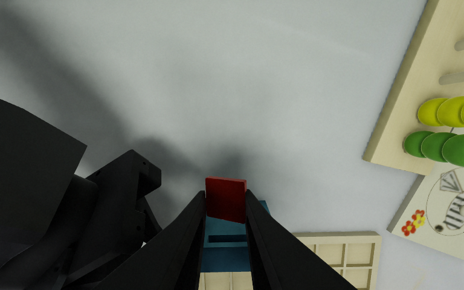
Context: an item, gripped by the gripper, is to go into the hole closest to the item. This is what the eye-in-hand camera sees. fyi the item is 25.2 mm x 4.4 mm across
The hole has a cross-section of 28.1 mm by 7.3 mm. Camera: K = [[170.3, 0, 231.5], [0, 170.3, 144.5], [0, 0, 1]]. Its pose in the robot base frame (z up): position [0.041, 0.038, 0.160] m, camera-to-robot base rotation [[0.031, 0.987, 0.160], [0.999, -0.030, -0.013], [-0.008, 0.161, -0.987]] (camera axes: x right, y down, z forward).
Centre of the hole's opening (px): x=227, y=238
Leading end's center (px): x=226, y=218
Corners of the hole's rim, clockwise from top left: x=208, y=235, x=247, y=234, x=248, y=241, x=206, y=242
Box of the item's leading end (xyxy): [206, 213, 247, 224]
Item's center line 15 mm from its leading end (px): x=225, y=195
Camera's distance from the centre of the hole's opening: 13.5 cm
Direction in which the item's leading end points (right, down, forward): [0.02, 0.99, 0.13]
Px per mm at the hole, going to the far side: 1.0
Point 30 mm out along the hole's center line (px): x=226, y=198
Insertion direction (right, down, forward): [0.03, 0.99, 0.16]
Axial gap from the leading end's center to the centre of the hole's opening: 22.2 mm
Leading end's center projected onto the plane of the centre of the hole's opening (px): x=227, y=250

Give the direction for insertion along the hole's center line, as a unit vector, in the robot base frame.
[1.00, 0.00, 0.00]

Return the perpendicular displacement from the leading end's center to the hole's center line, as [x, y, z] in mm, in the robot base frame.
[0.0, -0.2, -11.1]

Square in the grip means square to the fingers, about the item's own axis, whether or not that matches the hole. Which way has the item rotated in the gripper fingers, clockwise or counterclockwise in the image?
Clockwise

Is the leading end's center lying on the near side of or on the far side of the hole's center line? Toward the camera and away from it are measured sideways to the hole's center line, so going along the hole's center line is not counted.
Near side

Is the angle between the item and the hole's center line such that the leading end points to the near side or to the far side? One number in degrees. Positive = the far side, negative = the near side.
-2

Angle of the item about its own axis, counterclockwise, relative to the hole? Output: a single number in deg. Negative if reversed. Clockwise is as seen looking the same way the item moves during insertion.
-21

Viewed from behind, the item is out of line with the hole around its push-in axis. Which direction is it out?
Clockwise

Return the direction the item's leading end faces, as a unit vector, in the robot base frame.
[1.00, -0.01, 0.03]
